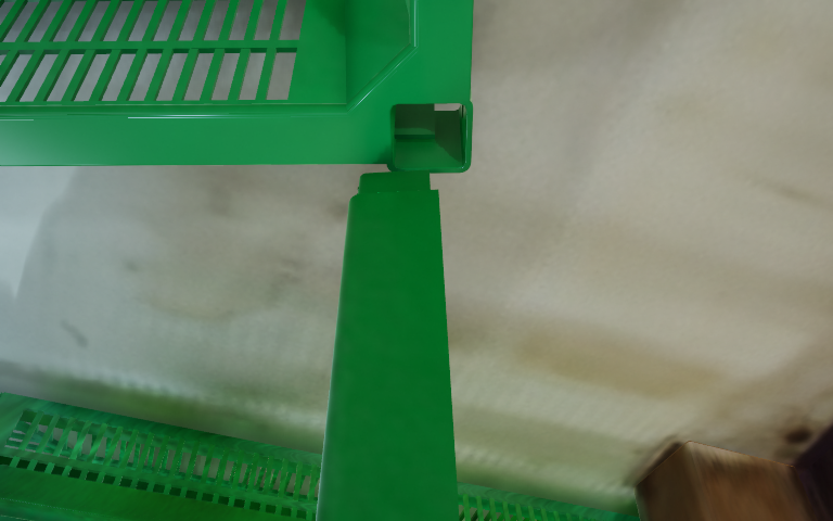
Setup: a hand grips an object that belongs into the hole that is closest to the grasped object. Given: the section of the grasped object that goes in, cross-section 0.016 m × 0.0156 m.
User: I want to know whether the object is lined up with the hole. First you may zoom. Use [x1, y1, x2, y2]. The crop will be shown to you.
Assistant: [210, 60, 550, 400]
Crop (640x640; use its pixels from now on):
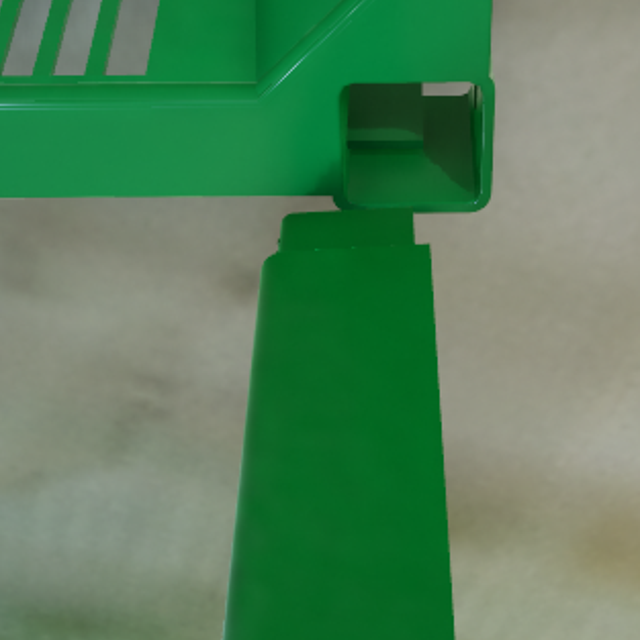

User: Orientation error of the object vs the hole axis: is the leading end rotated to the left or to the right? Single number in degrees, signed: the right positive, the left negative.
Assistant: -1

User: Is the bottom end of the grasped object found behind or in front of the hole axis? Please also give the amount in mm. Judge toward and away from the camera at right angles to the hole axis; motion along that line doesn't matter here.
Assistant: 14.7 mm behind

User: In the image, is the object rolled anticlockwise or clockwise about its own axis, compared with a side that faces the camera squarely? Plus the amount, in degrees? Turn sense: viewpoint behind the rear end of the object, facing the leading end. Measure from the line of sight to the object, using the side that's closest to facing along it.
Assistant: 5° anticlockwise

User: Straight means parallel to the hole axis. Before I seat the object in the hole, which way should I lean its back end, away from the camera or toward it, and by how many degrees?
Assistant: Away from the camera, by 3 degrees.

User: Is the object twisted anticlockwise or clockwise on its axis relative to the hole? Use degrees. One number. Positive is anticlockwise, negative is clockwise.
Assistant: 3

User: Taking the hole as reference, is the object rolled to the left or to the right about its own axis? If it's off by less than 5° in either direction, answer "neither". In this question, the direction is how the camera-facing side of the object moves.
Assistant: neither
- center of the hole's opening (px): (411, 145)
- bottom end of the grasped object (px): (351, 264)
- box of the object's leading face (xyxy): [279, 205, 418, 321]
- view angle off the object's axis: 33°
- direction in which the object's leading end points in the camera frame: [-0.01, -0.61, 0.80]
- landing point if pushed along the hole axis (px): (351, 249)
